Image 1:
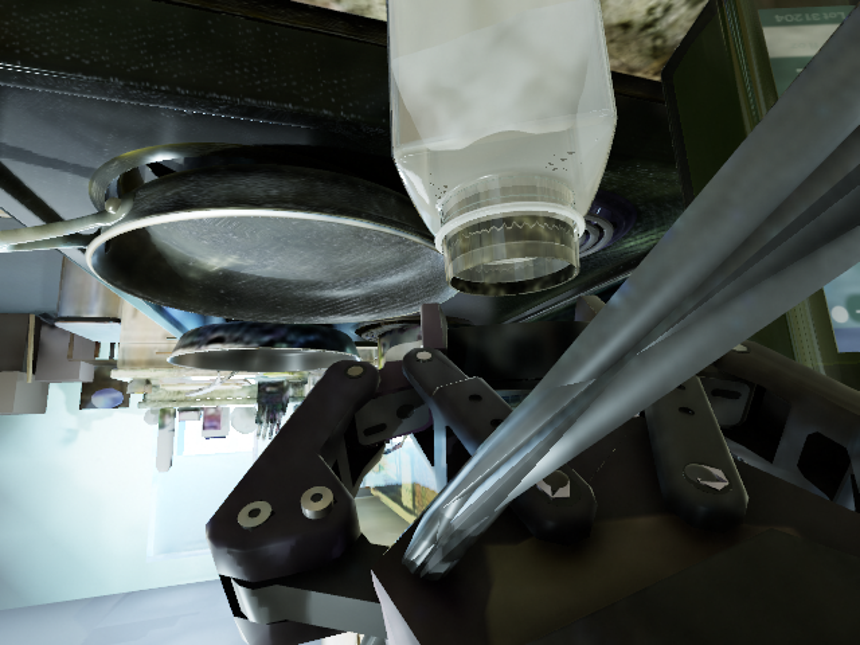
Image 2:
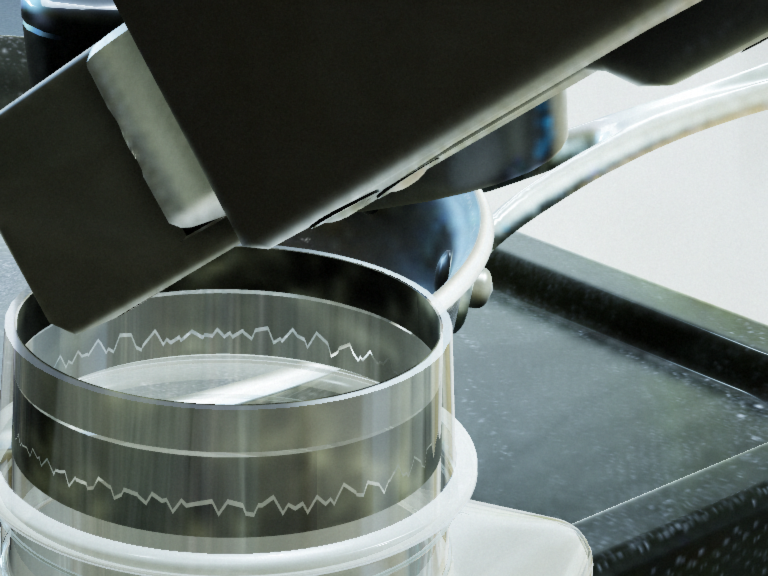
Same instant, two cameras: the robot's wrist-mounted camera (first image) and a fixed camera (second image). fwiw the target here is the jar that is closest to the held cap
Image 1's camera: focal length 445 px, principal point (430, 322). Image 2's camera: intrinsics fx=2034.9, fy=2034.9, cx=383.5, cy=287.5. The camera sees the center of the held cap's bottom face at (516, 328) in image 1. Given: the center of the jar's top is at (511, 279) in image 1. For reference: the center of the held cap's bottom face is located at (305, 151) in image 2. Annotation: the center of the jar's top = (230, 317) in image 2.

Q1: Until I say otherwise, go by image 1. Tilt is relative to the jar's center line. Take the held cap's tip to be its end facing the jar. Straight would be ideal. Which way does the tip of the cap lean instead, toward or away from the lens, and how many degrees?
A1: Toward the lens, 7°
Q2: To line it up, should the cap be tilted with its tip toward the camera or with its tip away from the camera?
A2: Tilt it 7° with its tip away from the camera.
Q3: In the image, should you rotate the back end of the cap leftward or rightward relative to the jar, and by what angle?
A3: Rightward, 2°
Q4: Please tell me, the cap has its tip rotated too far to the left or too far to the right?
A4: Too far to the right.
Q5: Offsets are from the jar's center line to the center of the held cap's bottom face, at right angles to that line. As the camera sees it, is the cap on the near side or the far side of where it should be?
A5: the near side
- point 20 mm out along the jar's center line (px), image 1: (516, 331)
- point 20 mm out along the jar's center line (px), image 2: (233, 141)
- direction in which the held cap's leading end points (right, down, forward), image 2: [0.06, 0.95, 0.29]
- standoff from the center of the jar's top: 20 mm
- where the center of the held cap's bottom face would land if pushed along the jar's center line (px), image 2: (299, 330)
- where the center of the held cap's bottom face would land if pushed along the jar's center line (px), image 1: (511, 272)
